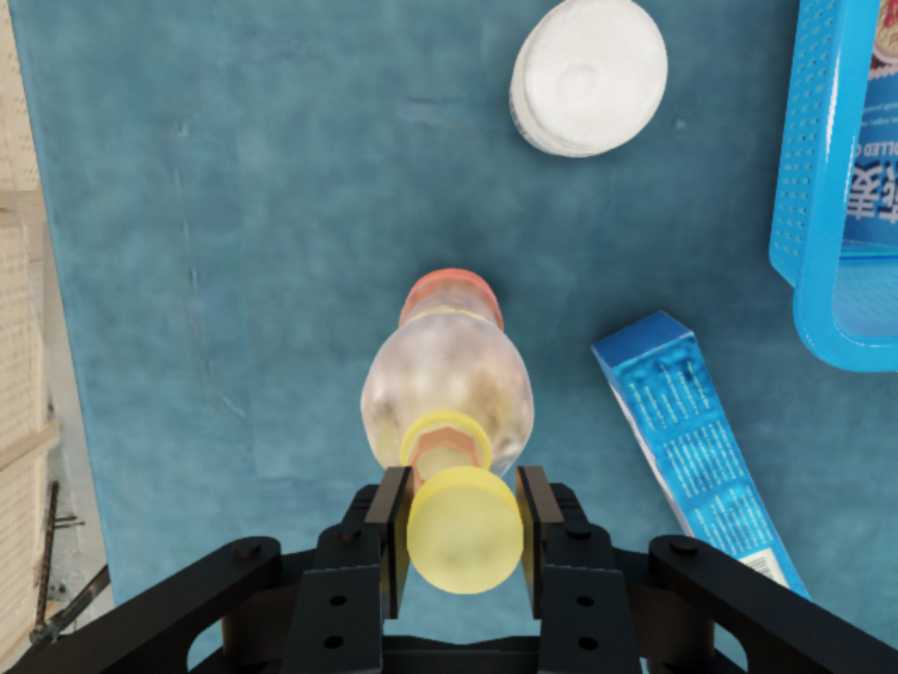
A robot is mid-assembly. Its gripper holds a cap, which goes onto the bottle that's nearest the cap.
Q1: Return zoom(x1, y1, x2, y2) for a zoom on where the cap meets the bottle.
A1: zoom(320, 360, 560, 600)
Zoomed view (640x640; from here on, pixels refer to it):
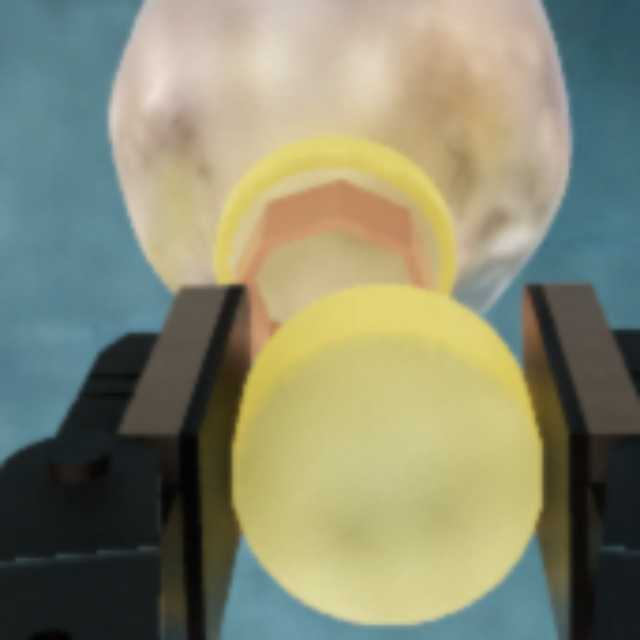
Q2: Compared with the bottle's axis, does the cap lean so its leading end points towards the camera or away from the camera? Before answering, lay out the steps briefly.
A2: Leading end at [385, 417]
10 mm back along its center line: [387, 465]
If it were straight, that would be at [386, 479]
The difference has a component of 13.4 px towards the camera
At about 9.05 px/mm, that's 13.4 / 9.05 = 1.5 mm
Its back end leans asin(1.5 / 10) = 9° that way, so its leading end points away from the camera
Answer: Away
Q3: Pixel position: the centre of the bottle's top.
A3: [333, 310]
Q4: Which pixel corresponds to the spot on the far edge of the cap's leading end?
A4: [383, 552]
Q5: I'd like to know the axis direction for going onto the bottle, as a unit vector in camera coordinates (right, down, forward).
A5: [0.01, -0.28, 0.96]
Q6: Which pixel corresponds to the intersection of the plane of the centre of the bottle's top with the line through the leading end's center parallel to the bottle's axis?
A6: [383, 304]
